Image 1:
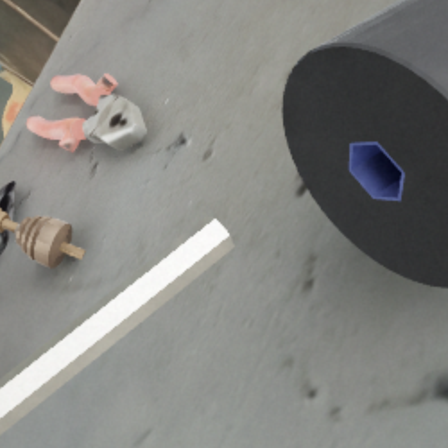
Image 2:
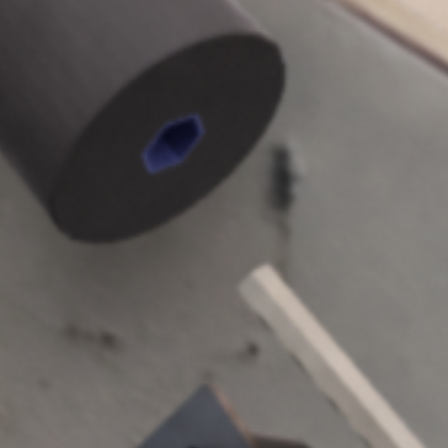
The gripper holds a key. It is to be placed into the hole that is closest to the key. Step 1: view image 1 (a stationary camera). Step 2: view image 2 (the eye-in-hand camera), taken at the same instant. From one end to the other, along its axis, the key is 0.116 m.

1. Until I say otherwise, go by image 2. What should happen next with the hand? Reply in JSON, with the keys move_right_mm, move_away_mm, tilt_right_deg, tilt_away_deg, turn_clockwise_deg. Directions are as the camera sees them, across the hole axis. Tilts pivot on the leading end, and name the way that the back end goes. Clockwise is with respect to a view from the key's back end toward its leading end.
{"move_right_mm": 4.4, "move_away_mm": 3.5, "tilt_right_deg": -1, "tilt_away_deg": -9, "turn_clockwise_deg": 0}
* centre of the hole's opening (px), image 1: (374, 171)
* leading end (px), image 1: (220, 230)
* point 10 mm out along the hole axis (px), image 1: (332, 198)
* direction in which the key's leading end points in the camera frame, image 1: [0.78, -0.61, 0.12]
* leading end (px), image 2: (252, 278)
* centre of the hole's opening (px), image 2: (173, 143)
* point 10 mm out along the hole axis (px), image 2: (206, 182)
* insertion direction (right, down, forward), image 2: [-0.63, -0.75, 0.22]
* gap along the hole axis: 30.4 mm
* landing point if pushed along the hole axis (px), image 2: (147, 152)
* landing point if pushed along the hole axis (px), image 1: (354, 147)
